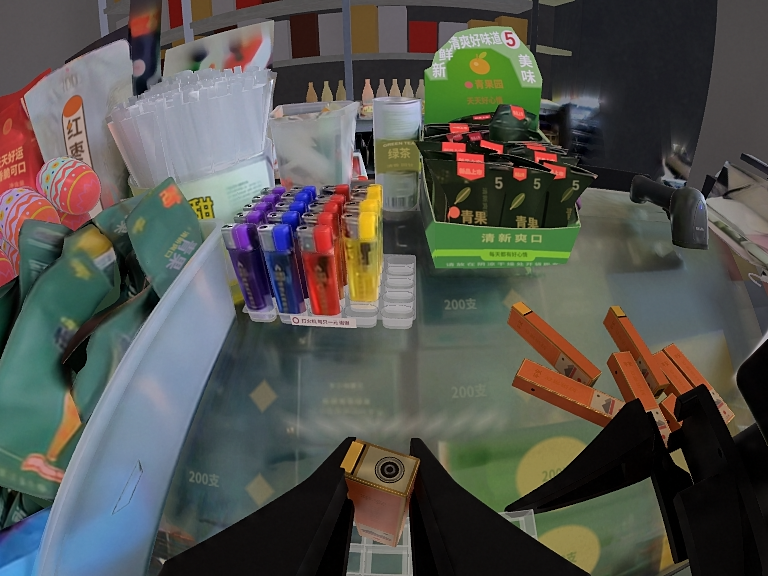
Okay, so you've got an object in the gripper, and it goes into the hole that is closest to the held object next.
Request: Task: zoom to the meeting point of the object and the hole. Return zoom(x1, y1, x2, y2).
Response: zoom(340, 466, 450, 576)
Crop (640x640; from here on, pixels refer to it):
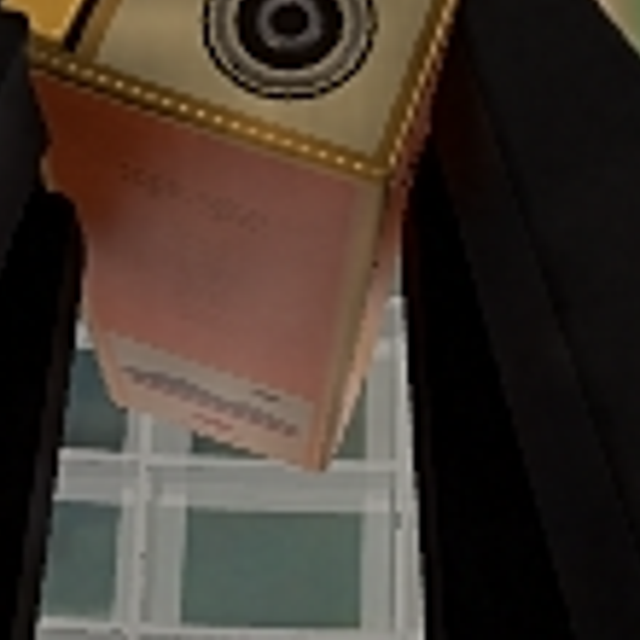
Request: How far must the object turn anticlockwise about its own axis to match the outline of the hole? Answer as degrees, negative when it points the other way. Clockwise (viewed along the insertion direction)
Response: 19
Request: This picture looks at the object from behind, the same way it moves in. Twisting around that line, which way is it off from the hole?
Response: Clockwise.
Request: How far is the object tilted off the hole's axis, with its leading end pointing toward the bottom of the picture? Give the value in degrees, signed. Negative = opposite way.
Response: -1
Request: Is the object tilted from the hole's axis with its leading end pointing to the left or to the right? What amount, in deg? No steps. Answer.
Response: Left, 1°
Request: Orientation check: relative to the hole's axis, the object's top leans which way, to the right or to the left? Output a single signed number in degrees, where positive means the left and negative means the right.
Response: -1
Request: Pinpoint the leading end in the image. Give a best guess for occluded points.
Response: (242, 376)
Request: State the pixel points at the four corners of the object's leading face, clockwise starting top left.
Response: (161, 277), (375, 348), (326, 476), (107, 401)
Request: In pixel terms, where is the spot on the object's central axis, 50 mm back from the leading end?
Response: (238, 204)
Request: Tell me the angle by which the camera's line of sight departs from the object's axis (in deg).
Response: 12°
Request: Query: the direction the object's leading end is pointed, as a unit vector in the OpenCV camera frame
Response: [0.00, 0.78, 0.63]
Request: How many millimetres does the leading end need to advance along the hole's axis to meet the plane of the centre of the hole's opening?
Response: Hard to tell when looking along the axis: about 0 to 6 mm. A side view would help.
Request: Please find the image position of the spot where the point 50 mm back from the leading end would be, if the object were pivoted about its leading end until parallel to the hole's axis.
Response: (222, 185)
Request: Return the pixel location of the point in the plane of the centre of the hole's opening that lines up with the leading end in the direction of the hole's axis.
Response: (242, 378)
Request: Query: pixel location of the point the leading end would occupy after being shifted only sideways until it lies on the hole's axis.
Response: (276, 380)
